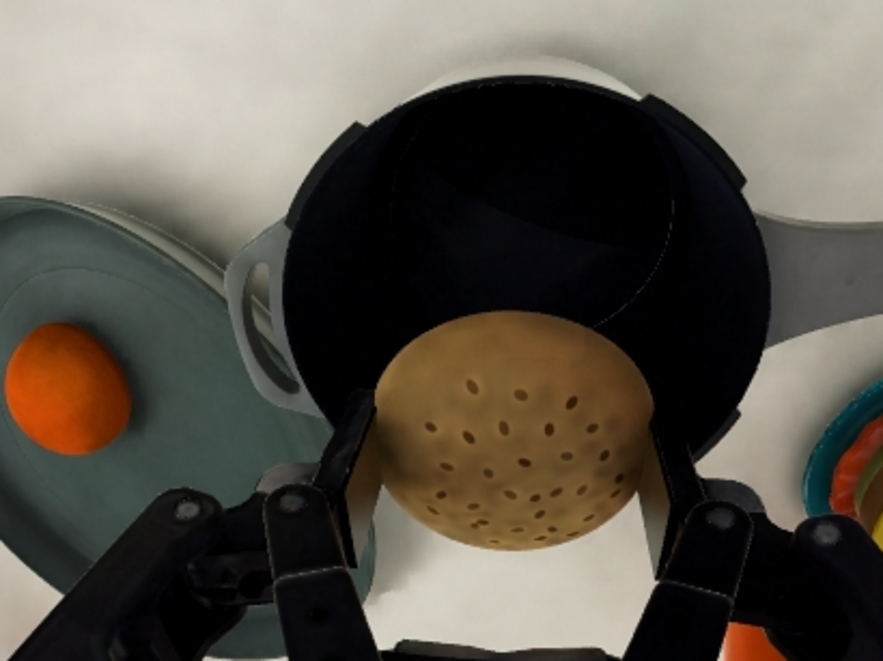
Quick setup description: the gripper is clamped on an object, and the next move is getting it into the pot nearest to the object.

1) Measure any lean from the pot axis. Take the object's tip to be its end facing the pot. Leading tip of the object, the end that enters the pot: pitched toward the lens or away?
Toward the lens

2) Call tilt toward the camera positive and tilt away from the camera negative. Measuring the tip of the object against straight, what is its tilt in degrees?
+5°

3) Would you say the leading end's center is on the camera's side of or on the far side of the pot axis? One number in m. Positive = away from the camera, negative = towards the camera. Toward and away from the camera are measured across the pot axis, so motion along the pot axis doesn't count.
0.0246

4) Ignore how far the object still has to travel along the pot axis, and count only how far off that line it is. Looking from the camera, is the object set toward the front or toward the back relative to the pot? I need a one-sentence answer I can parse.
It is set toward the back.

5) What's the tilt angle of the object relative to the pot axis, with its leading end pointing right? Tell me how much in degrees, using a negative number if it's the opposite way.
1

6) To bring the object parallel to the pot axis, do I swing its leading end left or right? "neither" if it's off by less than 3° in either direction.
neither

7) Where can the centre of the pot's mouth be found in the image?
(524, 330)

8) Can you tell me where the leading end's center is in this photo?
(512, 428)

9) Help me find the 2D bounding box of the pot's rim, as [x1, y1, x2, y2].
[289, 82, 764, 507]

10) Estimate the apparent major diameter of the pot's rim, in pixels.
475 px

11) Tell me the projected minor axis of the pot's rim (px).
423 px

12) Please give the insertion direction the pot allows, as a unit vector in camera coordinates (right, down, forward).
[0.00, -0.30, 0.95]

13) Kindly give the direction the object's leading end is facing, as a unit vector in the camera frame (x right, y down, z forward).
[0.02, -0.38, 0.92]

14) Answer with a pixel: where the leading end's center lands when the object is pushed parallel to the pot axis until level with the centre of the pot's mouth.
(513, 418)

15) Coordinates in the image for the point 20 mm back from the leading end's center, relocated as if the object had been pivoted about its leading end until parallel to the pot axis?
(508, 484)

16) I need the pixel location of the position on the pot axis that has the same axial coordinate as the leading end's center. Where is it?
(524, 340)
